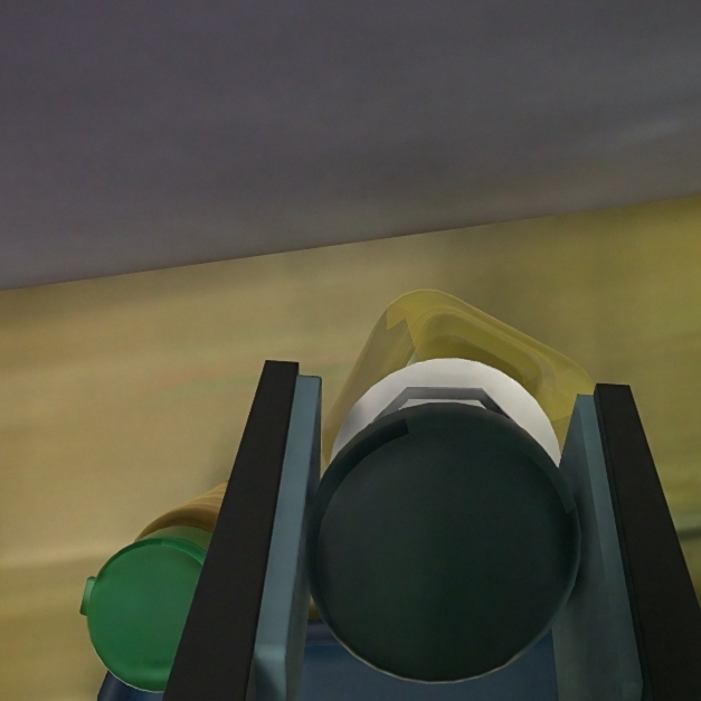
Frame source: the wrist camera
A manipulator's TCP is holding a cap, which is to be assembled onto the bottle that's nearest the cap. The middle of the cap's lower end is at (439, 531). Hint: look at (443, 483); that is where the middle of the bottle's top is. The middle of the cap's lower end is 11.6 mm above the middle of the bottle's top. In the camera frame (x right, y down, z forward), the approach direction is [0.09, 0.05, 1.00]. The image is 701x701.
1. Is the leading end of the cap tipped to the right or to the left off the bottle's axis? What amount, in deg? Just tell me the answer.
left, 5°
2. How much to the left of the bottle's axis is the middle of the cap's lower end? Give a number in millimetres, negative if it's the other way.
0
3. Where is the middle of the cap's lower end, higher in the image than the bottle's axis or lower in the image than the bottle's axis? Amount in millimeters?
lower, 4 mm
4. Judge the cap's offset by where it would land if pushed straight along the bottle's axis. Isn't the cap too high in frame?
No
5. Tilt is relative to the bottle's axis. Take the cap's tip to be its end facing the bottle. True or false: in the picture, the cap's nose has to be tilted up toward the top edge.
False
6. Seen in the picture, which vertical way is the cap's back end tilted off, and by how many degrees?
Down, 4°
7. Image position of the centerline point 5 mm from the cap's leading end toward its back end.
(441, 543)
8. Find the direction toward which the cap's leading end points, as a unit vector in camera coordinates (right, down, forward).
[0.00, -0.03, 1.00]
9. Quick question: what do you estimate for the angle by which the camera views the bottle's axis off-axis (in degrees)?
8°
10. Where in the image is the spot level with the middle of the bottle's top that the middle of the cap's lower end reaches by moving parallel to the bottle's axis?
(442, 514)
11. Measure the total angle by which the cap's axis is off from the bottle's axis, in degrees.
7°
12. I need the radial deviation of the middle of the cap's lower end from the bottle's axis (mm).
4 mm
